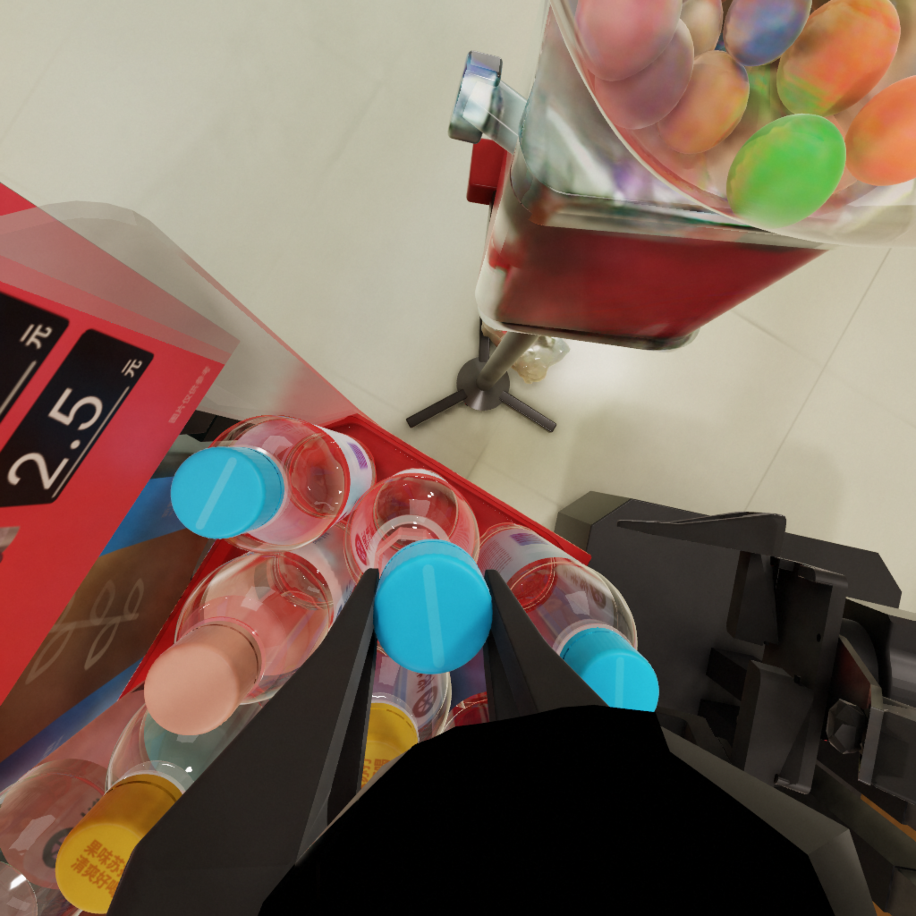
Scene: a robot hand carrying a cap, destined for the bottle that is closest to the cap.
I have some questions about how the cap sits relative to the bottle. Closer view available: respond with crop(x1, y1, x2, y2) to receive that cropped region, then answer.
crop(320, 450, 540, 670)
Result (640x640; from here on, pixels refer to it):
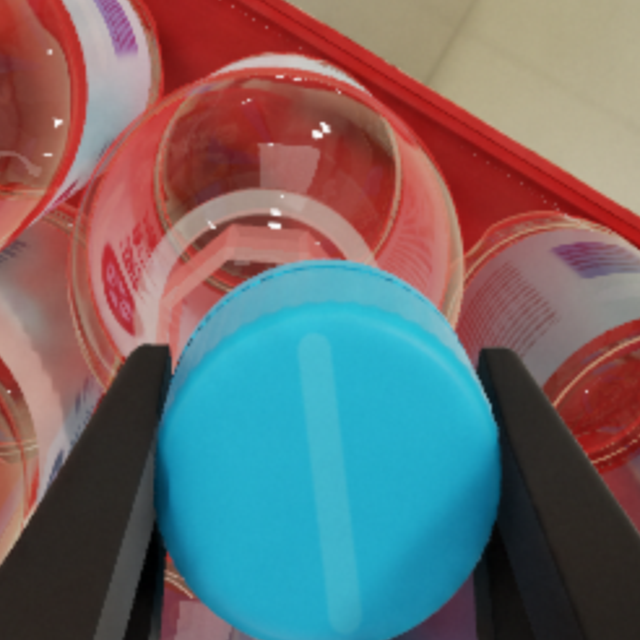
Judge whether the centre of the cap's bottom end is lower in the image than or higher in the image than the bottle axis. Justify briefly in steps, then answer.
Leading end at (323, 413), bottle at (257, 350)
Gap along the axis ≈ 22.2 mm
Pushed straight on, it lands at (319, 358)
Its miss has a component of 9.0 px toward the bottom of the picture
Scale that way ≈ 8.96 px/mm
Offset = 9.0 / 8.96 = 1.0 mm
Final answer: Lower
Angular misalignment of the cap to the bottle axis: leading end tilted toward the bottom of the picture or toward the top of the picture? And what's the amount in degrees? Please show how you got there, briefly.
Leading end at (323, 413)
20 mm back along its center line: (329, 481)
If it were straight, that would be at (327, 481)
The difference has a component of 0.4 px toward the top of the picture
At about 12.29 px/mm, that's 0.4 / 12.29 = 0.0 mm
Its rear end leans asin(0.0 / 20) = 0° that way
Final answer: 0°
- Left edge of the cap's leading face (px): (167, 417)
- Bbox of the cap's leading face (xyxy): [167, 259, 476, 568]
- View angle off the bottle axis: 13°
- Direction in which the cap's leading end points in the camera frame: [-0.08, 0.01, 1.00]
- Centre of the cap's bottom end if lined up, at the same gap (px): (250, 404)
